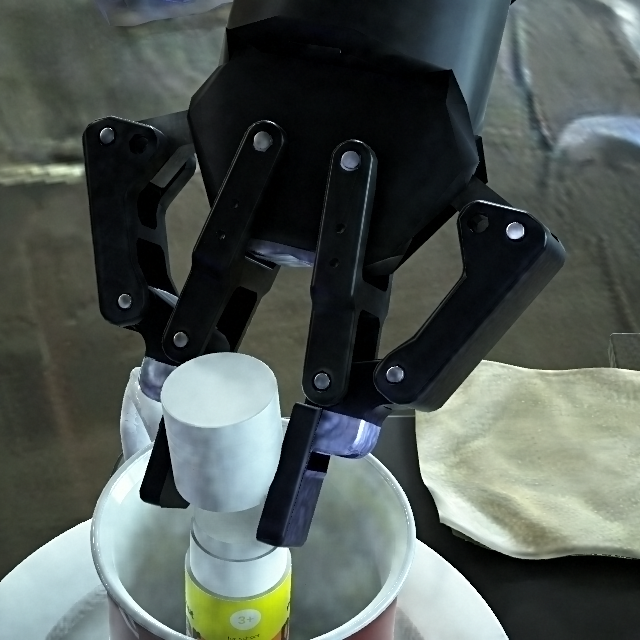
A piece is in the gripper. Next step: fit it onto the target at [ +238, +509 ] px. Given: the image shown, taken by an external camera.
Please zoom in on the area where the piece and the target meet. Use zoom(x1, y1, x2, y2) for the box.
zoom(120, 300, 390, 570)
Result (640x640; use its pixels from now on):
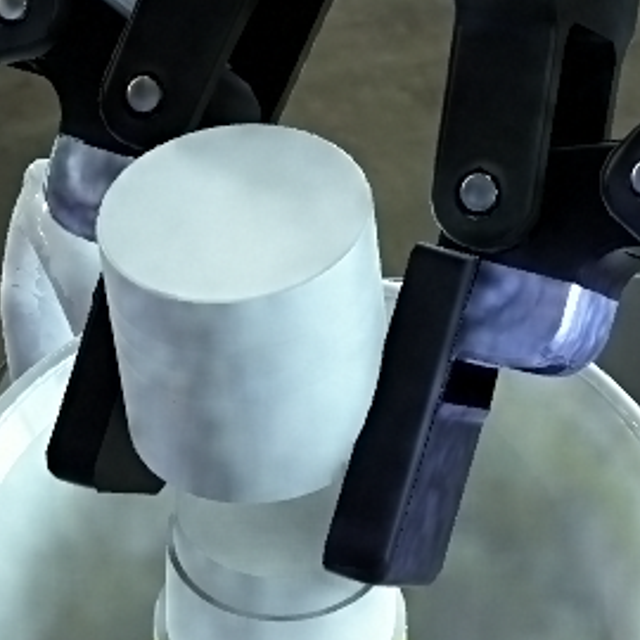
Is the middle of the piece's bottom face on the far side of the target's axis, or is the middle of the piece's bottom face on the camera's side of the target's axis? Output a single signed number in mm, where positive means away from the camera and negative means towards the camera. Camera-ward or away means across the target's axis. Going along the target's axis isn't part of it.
+2.0
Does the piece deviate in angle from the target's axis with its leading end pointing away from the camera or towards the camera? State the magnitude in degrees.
towards, 1.2°
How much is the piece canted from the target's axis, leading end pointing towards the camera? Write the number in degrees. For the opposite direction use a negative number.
+1.2
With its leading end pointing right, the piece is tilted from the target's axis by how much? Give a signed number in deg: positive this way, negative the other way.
+6.1
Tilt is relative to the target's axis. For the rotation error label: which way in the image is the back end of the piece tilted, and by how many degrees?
Left, 6.1°
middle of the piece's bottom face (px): (262, 409)
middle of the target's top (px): (281, 496)
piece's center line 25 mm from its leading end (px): (238, 243)
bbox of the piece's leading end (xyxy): [129, 318, 395, 504]
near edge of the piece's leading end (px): (261, 504)
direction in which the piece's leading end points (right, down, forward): [0.07, 0.79, 0.61]
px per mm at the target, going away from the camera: 6.3
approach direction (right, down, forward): [-0.04, 0.78, 0.63]
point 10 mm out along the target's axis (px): (282, 434)
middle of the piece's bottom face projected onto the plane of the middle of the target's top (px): (261, 483)
